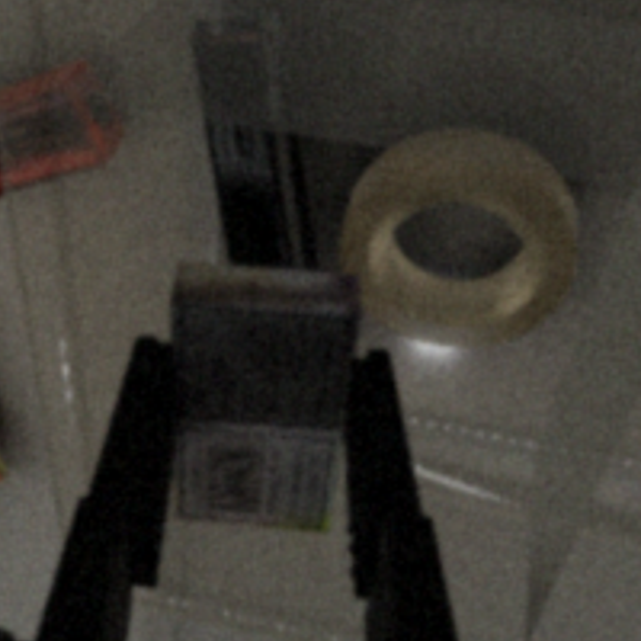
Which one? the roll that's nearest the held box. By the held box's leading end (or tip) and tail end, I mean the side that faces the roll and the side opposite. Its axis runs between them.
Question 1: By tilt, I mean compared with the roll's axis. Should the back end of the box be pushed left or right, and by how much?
Left, 9°
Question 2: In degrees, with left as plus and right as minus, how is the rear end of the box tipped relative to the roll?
-9°
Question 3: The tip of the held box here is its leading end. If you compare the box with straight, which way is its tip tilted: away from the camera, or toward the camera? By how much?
Away from the camera, 4 degrees
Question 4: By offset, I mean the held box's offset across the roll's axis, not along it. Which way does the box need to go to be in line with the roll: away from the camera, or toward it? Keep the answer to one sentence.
It needs to go toward the camera.
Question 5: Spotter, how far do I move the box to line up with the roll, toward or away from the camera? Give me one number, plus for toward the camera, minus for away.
+3 mm
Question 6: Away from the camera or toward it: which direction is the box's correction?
Toward the camera.
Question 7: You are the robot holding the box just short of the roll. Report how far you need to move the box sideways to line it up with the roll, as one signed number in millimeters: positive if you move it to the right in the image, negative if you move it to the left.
+30 mm
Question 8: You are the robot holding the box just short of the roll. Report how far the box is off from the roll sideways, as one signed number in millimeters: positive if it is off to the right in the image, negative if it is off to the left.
-30 mm
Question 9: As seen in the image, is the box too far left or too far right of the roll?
Too far left
